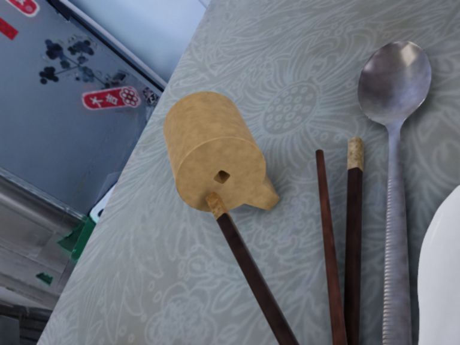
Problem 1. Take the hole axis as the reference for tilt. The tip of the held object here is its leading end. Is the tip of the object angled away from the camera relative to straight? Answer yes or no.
yes

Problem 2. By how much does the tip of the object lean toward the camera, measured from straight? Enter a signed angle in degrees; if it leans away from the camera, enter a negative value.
-4°

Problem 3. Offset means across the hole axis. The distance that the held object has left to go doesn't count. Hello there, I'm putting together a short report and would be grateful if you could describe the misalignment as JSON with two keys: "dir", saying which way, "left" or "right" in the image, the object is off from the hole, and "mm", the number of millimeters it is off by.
{"dir": "left", "mm": 9}

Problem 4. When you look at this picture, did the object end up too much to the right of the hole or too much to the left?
left

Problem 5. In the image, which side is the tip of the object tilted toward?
Left

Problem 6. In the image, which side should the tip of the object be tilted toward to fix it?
Right

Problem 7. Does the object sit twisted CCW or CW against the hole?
It sits twisted 12° CW.

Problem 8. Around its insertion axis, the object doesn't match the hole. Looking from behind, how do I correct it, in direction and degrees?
Counter-clockwise by 12°

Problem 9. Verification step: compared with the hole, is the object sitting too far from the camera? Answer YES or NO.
YES

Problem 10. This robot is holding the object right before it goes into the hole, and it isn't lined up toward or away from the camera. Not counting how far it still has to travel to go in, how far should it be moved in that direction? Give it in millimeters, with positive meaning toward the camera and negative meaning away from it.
+6 mm
